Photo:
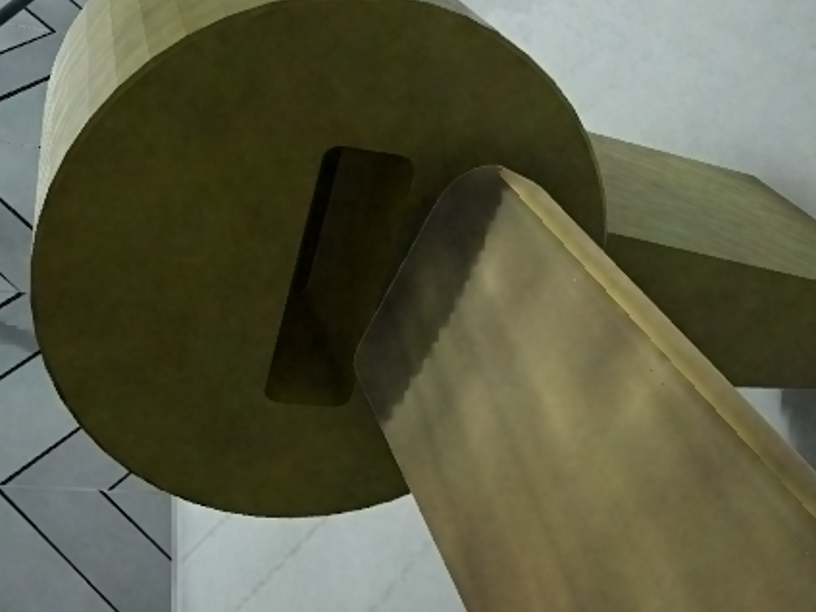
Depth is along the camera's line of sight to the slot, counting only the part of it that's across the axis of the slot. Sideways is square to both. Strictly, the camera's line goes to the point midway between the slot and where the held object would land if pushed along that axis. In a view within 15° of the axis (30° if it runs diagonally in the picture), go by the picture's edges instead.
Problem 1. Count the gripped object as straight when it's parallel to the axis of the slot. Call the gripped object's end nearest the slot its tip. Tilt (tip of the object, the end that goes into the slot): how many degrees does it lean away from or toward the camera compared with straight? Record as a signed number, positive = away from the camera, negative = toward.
3°
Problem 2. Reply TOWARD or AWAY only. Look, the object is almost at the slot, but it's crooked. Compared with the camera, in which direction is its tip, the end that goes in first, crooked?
AWAY
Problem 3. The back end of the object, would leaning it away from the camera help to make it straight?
Yes
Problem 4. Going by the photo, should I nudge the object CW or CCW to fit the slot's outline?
Nudge it 16° CCW.
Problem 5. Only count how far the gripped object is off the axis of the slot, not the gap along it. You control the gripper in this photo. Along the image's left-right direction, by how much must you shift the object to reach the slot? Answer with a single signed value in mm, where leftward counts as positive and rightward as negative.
+10.8 mm
